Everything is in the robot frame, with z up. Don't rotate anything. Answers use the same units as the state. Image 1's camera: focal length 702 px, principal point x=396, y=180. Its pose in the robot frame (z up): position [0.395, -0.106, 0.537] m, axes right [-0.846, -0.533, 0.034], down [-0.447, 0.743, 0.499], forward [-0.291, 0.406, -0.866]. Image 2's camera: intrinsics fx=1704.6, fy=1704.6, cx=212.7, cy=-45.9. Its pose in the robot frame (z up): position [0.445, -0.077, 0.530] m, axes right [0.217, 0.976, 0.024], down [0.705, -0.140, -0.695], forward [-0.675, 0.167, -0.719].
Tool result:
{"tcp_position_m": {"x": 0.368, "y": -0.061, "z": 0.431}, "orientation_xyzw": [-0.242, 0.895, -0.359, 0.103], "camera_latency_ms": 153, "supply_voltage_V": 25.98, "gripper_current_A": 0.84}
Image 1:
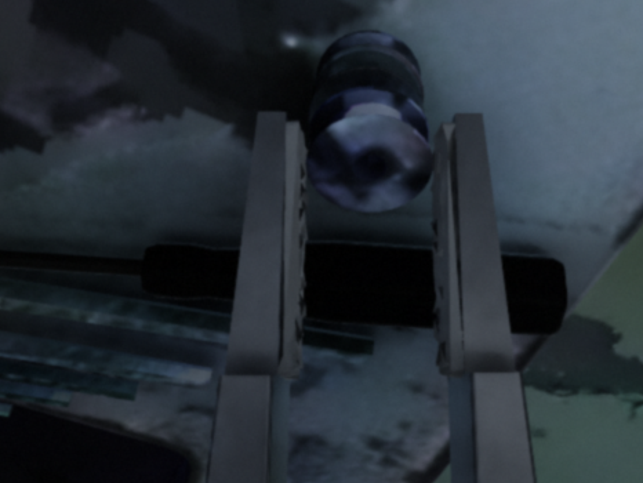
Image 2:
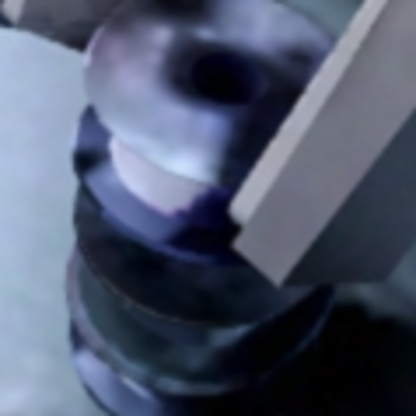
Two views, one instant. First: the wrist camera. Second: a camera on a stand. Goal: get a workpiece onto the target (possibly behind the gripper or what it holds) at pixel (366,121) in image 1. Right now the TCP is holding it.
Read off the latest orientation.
[-0.242, 0.895, -0.359, 0.103]

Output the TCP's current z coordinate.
0.431
